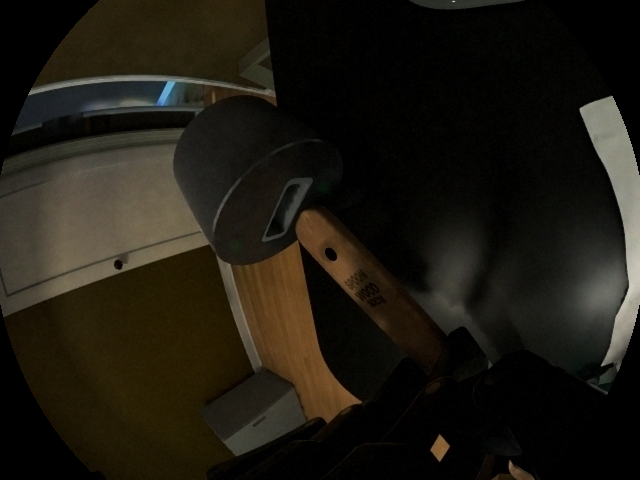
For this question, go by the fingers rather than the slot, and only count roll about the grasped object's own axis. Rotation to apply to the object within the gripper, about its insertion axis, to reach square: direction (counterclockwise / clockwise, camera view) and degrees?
clockwise, 13°
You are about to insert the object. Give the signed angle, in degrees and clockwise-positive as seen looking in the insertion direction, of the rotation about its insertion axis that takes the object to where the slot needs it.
+12°
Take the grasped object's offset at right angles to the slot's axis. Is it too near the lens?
No
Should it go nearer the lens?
Yes
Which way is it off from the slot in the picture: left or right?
Right
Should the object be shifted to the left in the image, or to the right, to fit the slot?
It should be shifted to the left.
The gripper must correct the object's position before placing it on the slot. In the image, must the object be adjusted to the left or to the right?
To the left
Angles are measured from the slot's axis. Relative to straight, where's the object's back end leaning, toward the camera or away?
It's leaning away from the camera.
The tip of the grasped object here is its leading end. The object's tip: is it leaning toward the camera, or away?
toward
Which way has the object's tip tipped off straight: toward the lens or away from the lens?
Toward the lens, by 6°.
